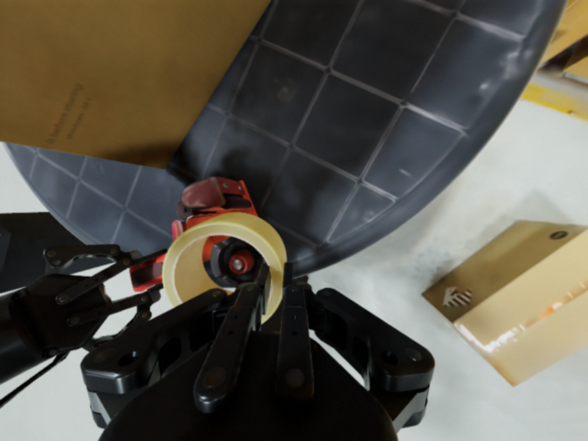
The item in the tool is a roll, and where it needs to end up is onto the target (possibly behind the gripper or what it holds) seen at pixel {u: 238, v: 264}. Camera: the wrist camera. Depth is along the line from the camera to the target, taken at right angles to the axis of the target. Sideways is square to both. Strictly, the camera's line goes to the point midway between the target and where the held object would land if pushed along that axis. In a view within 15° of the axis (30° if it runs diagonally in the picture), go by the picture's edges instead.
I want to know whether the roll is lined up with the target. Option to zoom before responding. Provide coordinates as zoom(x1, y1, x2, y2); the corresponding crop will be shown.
zoom(170, 180, 310, 320)
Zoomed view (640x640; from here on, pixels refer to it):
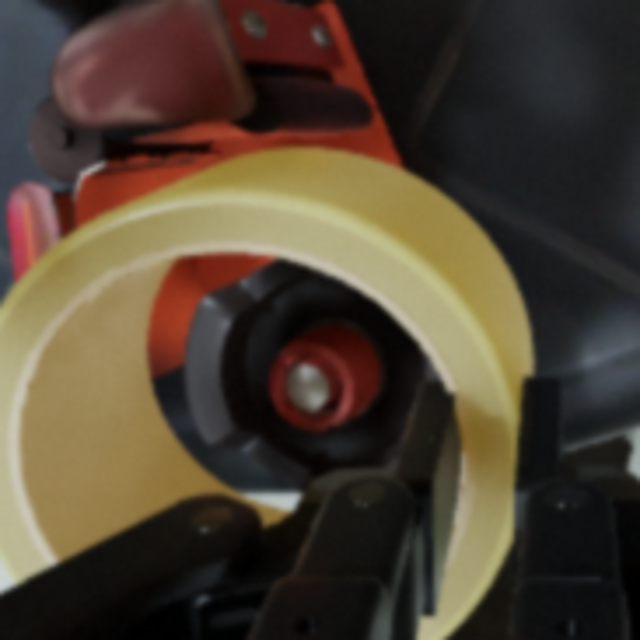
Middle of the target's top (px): (311, 387)
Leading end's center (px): (317, 360)
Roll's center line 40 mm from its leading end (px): (259, 442)
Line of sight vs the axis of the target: 31°
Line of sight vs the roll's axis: 26°
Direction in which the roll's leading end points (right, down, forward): [-0.01, -0.19, 0.98]
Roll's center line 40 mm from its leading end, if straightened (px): (217, 419)
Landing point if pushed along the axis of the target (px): (336, 348)

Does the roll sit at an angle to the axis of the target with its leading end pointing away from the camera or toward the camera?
Away

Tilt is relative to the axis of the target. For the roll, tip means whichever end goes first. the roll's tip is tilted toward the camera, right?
no

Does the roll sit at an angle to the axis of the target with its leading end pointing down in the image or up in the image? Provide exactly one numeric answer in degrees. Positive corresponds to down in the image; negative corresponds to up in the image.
-11

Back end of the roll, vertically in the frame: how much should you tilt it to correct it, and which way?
11°, up

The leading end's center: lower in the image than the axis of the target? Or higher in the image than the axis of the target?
Higher

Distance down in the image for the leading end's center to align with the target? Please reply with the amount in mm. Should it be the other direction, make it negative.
5

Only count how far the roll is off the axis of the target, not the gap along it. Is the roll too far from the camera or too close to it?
Too close to the camera, by 11 mm.

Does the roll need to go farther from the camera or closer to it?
Farther from the camera, by 11 mm.
